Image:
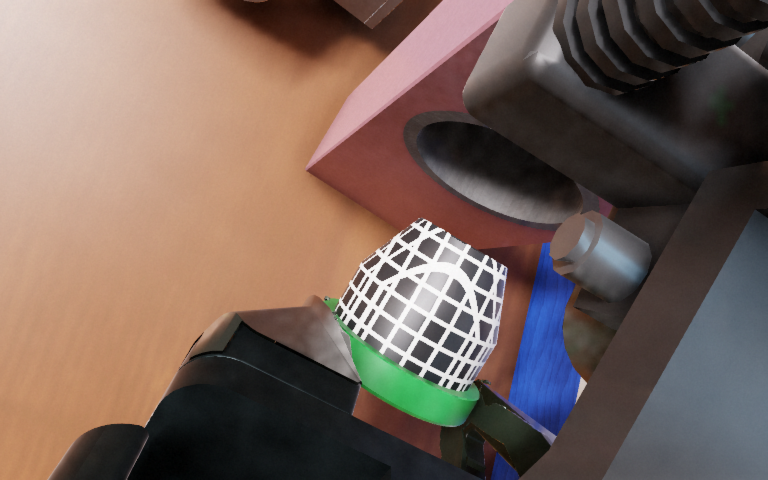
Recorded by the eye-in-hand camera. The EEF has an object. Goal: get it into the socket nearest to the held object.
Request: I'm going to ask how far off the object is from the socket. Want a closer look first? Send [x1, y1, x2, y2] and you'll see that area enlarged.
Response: [320, 50, 690, 420]
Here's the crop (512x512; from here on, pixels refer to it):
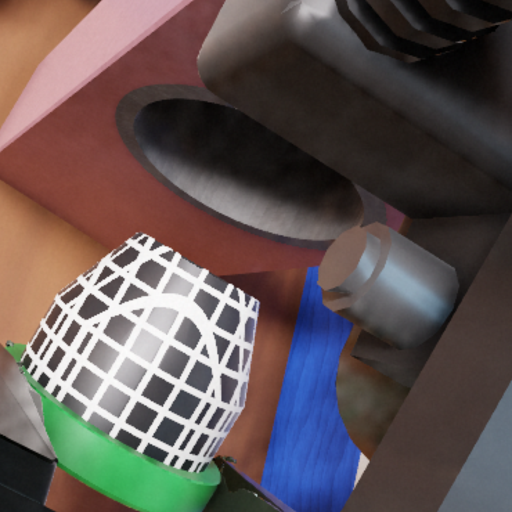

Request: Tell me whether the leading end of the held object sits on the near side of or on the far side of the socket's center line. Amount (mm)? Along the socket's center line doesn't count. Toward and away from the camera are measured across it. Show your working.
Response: Leading end at (199, 265), socket at (243, 175)
Gap along the axis ≈ 18.2 mm
Pushed straight in, it lands at (242, 180)
Its miss has a component of 5.7 px to the far side
Scale that way ≈ 2.24 px/mm
Offset = 5.7 / 2.24 = 2.5 mm
Answer: 2.5 mm to the far side

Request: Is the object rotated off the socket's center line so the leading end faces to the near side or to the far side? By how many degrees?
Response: 17° to the near side

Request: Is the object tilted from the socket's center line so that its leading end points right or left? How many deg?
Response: 4° right

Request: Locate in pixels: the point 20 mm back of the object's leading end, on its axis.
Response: (141, 361)

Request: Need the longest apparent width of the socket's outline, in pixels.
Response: 250

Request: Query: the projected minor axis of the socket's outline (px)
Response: 103

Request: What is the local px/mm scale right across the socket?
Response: 5.6

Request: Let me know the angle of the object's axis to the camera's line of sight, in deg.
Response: 90

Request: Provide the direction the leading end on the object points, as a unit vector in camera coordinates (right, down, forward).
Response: [0.51, -0.86, -0.06]

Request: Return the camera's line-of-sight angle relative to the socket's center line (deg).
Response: 66

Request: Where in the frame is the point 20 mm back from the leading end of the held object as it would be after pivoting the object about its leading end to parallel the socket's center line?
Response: (149, 365)
